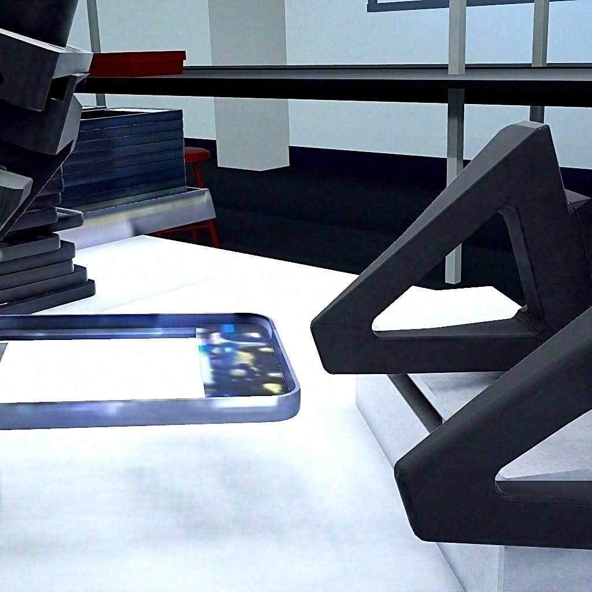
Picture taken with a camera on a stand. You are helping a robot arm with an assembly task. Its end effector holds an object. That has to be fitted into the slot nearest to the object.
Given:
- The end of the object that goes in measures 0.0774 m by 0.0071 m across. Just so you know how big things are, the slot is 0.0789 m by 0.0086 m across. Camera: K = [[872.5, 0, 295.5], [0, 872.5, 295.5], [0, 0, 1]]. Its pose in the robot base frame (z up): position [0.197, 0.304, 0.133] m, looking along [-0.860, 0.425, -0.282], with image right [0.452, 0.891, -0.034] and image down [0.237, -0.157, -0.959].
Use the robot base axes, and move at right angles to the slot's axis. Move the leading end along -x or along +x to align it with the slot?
+x
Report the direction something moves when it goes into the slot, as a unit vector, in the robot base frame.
[0.30, 0.96, 0.00]
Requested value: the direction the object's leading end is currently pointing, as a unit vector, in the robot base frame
[0.31, 0.95, -0.06]
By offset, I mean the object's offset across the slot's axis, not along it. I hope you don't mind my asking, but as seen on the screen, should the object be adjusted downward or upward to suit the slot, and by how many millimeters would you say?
Downward, 8.7 mm
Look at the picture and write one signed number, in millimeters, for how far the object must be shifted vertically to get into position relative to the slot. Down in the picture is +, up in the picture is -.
+8.7 mm
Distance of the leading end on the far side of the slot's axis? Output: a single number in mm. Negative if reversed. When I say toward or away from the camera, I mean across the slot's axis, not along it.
+8.5
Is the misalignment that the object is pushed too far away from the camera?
Yes
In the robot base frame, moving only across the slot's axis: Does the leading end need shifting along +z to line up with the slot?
no
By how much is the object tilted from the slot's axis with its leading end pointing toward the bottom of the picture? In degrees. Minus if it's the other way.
+3.9
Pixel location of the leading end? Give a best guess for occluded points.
x=285, y=359
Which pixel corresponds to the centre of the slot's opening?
x=399, y=377
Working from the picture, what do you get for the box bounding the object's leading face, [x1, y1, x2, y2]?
[271, 315, 303, 415]
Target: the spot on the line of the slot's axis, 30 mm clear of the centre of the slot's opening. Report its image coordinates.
x=299, y=387
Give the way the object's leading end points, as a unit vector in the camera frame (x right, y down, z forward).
[0.99, -0.01, 0.15]
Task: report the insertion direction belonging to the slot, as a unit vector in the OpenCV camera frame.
[0.99, -0.08, 0.15]
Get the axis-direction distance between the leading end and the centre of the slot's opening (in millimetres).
32.3 mm
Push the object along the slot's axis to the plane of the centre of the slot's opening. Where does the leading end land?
x=388, y=349
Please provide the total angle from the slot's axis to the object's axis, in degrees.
3.9°
